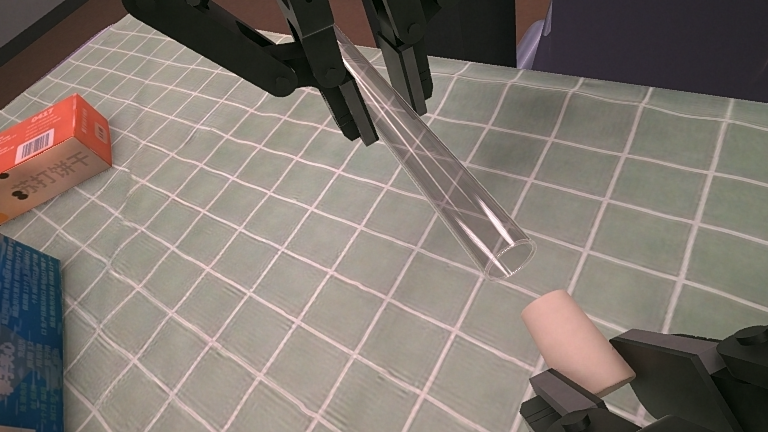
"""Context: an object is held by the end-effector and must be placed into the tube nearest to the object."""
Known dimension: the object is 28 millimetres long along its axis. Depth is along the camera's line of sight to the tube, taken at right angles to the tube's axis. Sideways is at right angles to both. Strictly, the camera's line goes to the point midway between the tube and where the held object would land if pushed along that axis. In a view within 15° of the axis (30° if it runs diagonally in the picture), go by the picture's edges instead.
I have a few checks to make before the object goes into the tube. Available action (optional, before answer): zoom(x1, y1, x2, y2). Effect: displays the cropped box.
zoom(420, 162, 690, 432)
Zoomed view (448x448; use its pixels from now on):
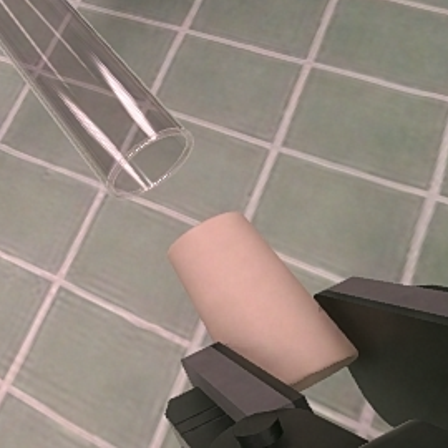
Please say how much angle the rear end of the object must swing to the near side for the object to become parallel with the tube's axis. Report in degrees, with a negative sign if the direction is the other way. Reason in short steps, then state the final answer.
If it were straight, the object would be seen about 72° from end-on
It's seen about 74° from end-on
Its rear end leans 74 - 72 = 2° to the far side, so its leading end points to the near side
=> 2
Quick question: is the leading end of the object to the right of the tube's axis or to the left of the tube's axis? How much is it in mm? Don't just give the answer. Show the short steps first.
Leading end at (203, 234), tube at (152, 167)
Gap along the axis ≈ 16.3 mm
Pushed straight in, it lands at (149, 168)
Its miss has a component of 2.9 px left
Scale that way ≈ 5.18 px/mm
Offset = 2.9 / 5.18 = 0.6 mm
=> left, 0.6 mm
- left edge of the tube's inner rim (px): (116, 194)
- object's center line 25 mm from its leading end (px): (293, 367)
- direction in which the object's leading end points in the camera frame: [-0.36, -0.73, 0.58]
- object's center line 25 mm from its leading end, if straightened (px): (306, 359)
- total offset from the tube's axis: 0.6 mm
